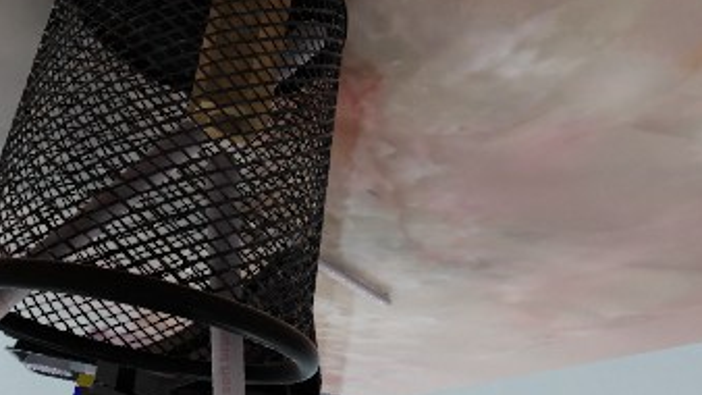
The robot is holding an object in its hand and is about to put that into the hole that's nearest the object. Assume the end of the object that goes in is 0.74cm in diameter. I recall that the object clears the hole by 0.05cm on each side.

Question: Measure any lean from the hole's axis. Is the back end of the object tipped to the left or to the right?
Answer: right
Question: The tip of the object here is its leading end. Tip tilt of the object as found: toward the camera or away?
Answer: As found, the tip is tilted 14.0° toward the camera.
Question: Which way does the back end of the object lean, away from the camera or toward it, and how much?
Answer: Away from the camera, 14.0 degrees.
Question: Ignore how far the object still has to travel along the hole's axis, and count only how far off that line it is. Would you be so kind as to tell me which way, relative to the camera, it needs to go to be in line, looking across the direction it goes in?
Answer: Toward the camera
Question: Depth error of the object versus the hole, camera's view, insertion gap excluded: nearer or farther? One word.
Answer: farther
